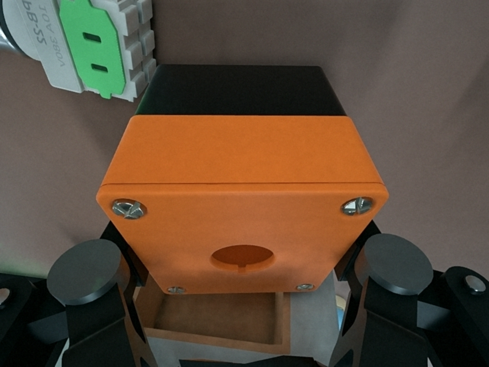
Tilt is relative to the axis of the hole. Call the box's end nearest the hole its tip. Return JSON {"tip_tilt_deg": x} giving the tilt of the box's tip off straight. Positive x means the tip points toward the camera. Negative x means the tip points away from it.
{"tip_tilt_deg": -1.9}
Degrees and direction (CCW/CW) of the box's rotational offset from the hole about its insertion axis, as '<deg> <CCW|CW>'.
8.7 CCW
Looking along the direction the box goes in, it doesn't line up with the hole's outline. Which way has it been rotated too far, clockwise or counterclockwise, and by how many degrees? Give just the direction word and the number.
counterclockwise 8.7
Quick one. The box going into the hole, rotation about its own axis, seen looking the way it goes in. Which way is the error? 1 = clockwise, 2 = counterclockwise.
2
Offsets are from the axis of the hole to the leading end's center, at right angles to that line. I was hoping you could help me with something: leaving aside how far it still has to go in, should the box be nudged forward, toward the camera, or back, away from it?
forward
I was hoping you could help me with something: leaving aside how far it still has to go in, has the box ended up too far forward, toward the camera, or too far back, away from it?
back
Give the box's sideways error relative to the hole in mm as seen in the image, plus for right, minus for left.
+14 mm
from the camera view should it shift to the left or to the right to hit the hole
to the left
